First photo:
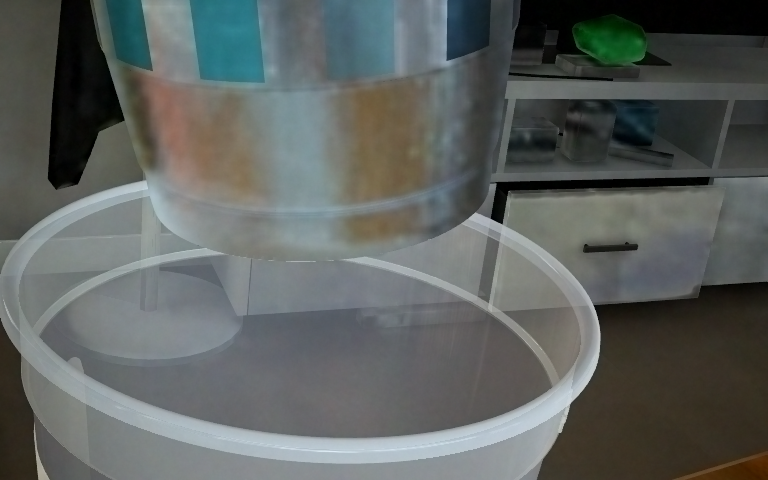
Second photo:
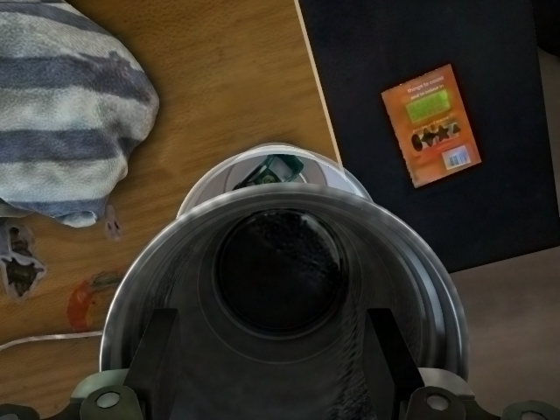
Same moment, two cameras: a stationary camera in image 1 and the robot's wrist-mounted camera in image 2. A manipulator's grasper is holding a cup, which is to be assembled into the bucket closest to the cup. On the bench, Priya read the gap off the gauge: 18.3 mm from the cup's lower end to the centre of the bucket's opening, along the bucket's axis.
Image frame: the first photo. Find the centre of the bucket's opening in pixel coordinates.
(307, 276)

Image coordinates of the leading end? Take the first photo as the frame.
(322, 189)

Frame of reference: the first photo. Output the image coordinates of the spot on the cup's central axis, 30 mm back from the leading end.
(309, 35)

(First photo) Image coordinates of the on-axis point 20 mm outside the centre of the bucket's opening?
(317, 182)

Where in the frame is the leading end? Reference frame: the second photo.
(279, 268)

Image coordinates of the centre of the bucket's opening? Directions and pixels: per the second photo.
(277, 254)

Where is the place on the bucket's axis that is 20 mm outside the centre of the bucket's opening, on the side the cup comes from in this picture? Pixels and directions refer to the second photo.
(278, 267)

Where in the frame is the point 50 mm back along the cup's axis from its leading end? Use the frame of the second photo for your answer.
(282, 293)

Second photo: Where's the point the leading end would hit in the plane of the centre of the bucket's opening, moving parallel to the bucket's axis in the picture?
(279, 256)

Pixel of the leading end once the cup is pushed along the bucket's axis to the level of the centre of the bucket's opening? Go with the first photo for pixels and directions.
(313, 275)

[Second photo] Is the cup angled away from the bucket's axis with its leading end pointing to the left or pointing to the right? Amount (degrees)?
left, 1°

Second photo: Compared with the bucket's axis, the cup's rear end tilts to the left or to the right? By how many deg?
right, 1°

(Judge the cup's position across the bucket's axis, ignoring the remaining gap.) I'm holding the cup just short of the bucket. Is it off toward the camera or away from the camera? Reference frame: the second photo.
It's off away from the camera.

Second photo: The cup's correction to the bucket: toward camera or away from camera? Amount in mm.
Toward camera, 1 mm.

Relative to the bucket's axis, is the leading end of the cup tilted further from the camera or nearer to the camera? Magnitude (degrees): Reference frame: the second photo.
further, 10°

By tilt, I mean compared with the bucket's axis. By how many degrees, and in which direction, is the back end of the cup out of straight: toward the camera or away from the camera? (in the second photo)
10°, toward the camera

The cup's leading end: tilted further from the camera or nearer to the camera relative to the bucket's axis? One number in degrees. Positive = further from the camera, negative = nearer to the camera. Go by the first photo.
1

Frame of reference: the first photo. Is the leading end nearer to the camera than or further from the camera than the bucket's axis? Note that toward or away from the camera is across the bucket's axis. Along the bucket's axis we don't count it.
further

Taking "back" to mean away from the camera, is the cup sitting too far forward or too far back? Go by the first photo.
too far back
